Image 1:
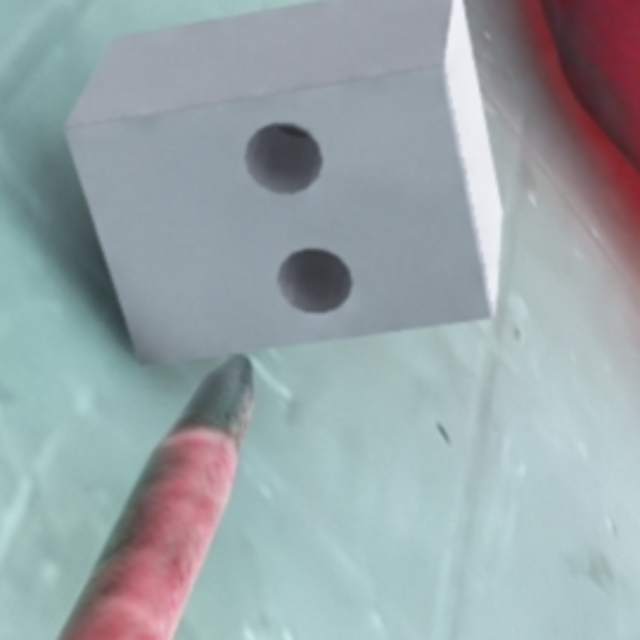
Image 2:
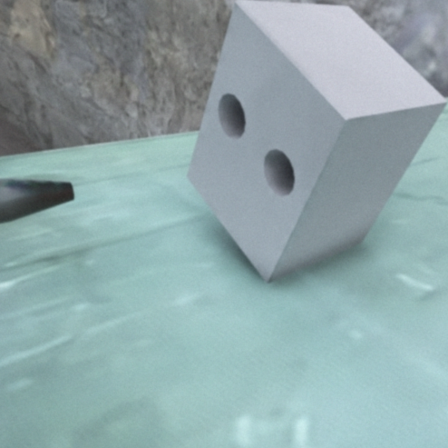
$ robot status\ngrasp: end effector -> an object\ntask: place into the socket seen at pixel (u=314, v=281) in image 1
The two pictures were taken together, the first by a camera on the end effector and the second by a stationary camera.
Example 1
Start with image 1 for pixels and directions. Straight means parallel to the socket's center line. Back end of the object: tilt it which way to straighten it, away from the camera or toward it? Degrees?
Away from the camera, 6°
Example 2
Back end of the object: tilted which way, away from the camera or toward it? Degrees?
Toward the camera, 6°
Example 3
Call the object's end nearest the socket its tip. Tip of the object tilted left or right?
Right
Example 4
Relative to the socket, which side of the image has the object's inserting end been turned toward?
Right
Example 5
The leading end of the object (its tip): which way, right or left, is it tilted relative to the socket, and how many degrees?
Right, 4°
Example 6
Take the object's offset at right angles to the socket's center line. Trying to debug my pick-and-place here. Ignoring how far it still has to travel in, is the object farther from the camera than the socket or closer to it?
Closer
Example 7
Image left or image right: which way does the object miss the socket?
Image left
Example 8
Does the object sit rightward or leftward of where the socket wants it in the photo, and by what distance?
Leftward, 6 mm
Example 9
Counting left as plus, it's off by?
6 mm
